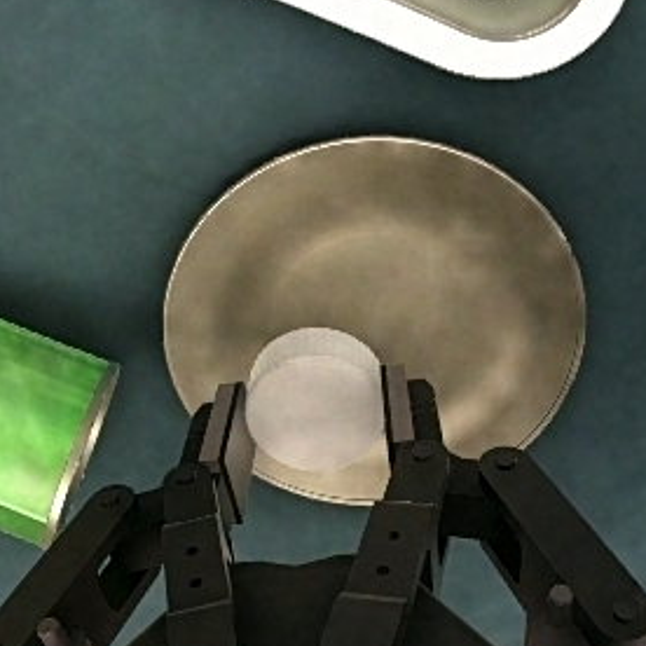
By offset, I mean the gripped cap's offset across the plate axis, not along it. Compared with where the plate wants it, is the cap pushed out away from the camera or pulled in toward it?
Pushed out

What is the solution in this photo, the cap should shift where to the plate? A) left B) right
B

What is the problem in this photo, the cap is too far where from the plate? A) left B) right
A
